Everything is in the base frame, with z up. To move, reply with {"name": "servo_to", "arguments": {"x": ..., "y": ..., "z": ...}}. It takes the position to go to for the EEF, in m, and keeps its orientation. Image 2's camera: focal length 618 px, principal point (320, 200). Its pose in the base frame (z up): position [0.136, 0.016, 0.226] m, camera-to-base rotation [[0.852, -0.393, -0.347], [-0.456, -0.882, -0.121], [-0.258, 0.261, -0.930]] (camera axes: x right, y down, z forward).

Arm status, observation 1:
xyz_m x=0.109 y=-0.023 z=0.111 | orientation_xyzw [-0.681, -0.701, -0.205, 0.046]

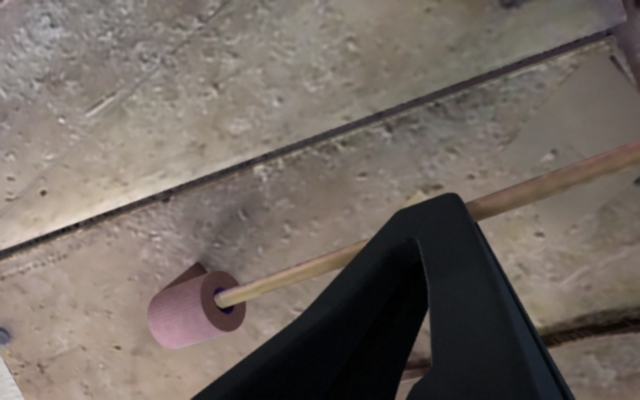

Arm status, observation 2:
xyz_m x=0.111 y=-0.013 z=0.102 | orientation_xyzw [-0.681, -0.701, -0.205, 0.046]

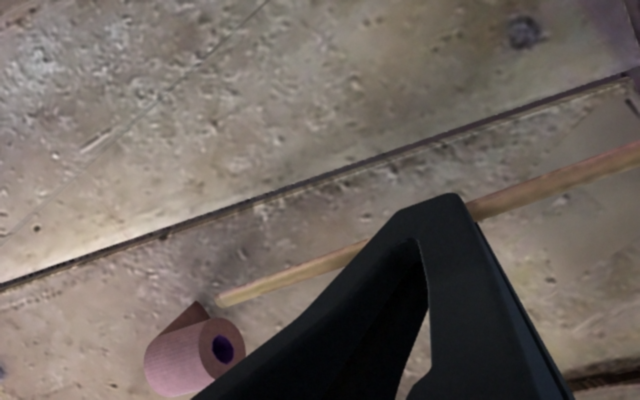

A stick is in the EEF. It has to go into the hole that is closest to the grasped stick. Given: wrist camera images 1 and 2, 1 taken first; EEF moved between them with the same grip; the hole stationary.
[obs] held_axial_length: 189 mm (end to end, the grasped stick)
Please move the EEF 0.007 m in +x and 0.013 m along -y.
{"name": "servo_to", "arguments": {"x": 0.118, "y": -0.026, "z": 0.102}}
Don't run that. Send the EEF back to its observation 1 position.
{"name": "servo_to", "arguments": {"x": 0.109, "y": -0.023, "z": 0.111}}
